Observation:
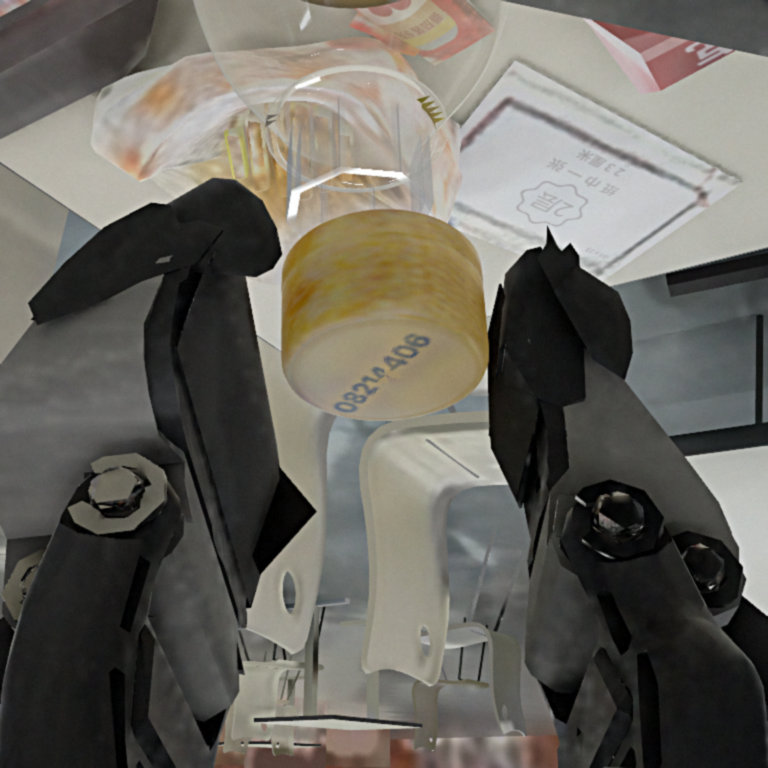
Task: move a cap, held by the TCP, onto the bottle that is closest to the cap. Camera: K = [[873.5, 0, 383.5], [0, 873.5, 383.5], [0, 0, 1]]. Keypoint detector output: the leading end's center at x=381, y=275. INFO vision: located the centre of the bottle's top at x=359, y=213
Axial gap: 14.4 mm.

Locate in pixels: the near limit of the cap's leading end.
x=381, y=206
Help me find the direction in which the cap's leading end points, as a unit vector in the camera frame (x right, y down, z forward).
[-0.03, -0.85, 0.52]
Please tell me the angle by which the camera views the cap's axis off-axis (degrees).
51°
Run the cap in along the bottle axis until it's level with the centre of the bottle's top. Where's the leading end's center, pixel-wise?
x=379, y=195
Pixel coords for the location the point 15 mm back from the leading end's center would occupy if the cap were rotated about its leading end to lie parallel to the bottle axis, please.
x=384, y=368
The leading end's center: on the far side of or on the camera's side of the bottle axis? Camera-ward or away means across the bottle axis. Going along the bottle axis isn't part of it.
camera's side
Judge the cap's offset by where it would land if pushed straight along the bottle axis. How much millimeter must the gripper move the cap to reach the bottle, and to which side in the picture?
3.2 mm to the left
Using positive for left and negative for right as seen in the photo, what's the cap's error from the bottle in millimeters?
-3.2 mm
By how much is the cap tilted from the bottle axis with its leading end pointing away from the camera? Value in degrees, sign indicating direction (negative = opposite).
+7
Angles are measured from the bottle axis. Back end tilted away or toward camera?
toward
